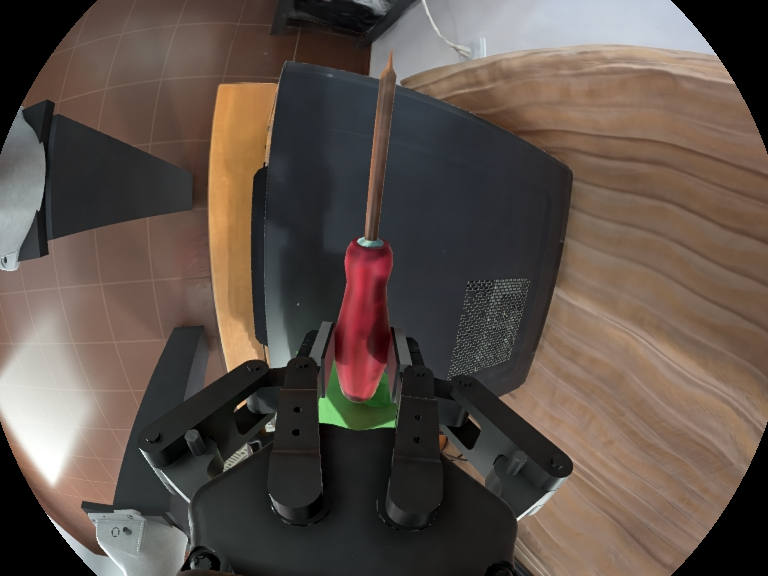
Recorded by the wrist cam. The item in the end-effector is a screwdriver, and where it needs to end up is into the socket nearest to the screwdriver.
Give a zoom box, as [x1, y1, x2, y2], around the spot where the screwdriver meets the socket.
[270, 270, 480, 480]
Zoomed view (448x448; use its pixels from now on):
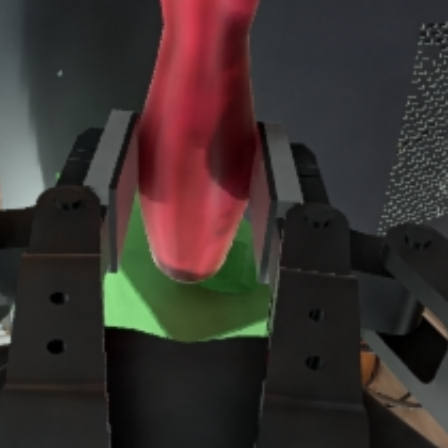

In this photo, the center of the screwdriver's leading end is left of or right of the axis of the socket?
Left

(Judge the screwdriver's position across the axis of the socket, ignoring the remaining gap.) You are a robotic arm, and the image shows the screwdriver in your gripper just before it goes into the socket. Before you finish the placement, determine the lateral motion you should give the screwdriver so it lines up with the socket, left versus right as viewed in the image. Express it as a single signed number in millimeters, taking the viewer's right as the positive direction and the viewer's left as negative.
+11.8 mm

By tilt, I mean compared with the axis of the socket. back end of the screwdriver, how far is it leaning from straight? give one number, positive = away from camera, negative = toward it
-13.8°

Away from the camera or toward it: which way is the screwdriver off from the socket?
toward
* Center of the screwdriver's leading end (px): (187,263)
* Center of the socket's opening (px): (227,264)
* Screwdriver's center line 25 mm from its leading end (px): (192,205)
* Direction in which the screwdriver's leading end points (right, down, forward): [-0.11, 0.87, 0.48]
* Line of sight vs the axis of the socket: 53.4 degrees
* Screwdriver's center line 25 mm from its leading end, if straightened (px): (195,192)
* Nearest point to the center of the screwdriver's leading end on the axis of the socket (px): (228,252)
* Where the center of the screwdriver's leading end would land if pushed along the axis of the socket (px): (186,275)
